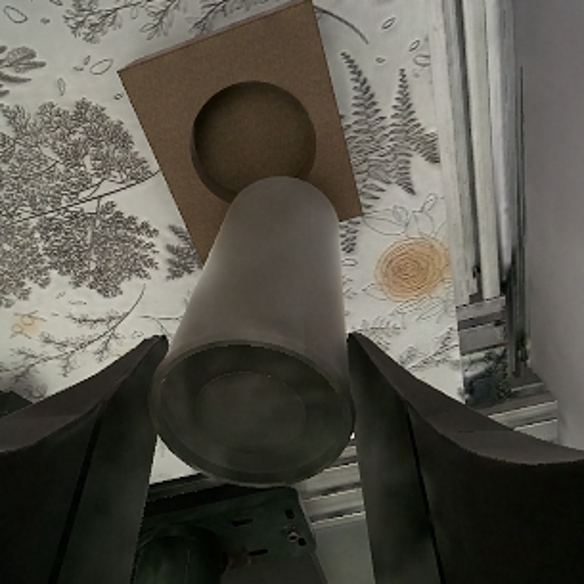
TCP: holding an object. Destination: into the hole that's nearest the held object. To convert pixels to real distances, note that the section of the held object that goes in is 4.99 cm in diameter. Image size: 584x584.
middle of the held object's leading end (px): x=281, y=230
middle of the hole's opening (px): x=253, y=148
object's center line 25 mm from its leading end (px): x=277, y=256
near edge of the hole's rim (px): x=244, y=81
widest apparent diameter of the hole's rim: 127 px
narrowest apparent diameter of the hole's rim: 126 px
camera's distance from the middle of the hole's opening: 21.5 cm
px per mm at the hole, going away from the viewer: 2.4
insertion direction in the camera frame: [-0.03, -0.51, 0.86]

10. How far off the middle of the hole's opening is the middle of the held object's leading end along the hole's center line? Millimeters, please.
Hard to tell at this size: probably 0 to 13 mm. A closer look would help.
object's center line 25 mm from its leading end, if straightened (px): x=285, y=256
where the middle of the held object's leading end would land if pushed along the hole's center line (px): x=280, y=223

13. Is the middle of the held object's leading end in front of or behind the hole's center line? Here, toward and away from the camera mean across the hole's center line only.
behind

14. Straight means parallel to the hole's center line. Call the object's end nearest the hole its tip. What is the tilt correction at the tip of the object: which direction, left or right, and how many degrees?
Left, 8°

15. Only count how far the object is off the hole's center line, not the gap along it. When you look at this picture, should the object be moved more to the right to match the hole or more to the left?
left

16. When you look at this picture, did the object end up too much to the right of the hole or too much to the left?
right
